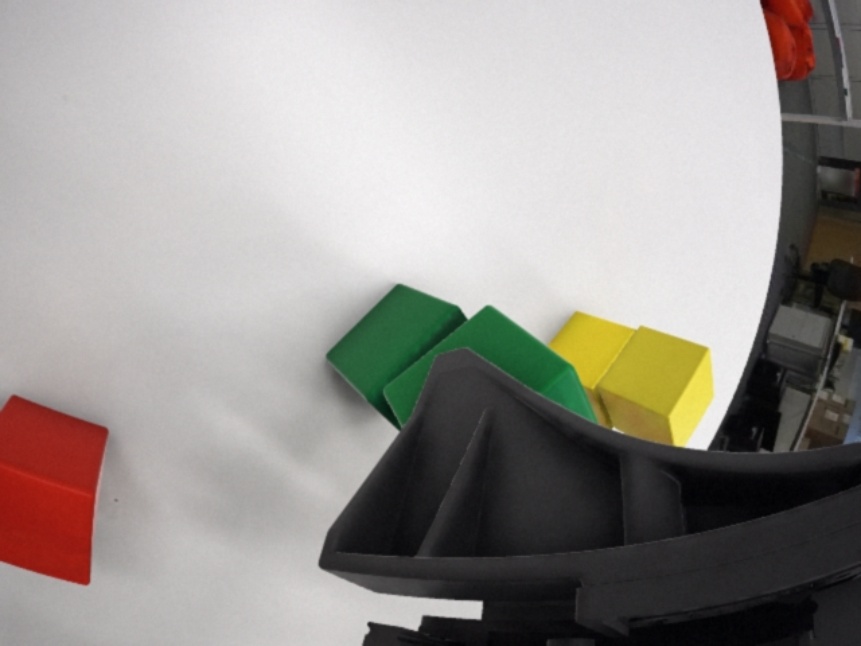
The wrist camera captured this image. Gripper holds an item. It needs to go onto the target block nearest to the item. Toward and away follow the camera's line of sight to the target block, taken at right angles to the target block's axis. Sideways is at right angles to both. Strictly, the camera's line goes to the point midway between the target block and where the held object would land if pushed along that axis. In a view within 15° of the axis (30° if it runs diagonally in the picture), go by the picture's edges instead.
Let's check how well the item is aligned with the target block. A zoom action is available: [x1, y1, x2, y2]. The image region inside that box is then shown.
[320, 190, 660, 530]
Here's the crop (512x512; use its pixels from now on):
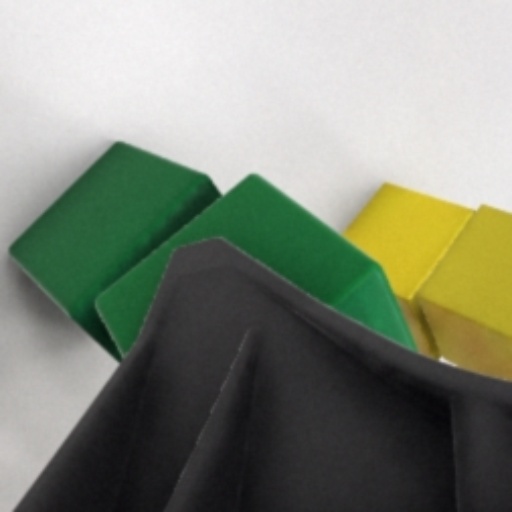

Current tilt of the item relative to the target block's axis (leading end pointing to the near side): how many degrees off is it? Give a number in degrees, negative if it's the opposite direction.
-2

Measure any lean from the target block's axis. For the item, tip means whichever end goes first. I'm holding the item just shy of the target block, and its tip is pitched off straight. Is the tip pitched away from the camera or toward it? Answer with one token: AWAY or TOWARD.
AWAY

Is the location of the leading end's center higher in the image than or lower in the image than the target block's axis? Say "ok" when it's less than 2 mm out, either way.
higher

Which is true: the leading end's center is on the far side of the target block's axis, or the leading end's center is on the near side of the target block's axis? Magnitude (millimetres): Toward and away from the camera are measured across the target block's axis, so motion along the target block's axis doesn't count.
1 mm to the far side

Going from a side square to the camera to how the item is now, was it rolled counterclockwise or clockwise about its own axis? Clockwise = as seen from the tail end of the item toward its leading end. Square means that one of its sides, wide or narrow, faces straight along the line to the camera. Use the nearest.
clockwise
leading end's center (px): (219, 295)
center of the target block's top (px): (191, 302)
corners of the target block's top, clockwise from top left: (209, 174), (287, 289), (175, 412), (71, 316)
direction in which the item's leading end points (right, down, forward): [-0.38, -0.39, 0.84]
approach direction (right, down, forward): [-0.52, -0.25, 0.82]
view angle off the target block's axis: 42°
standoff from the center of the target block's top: 7 mm
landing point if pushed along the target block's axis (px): (204, 286)
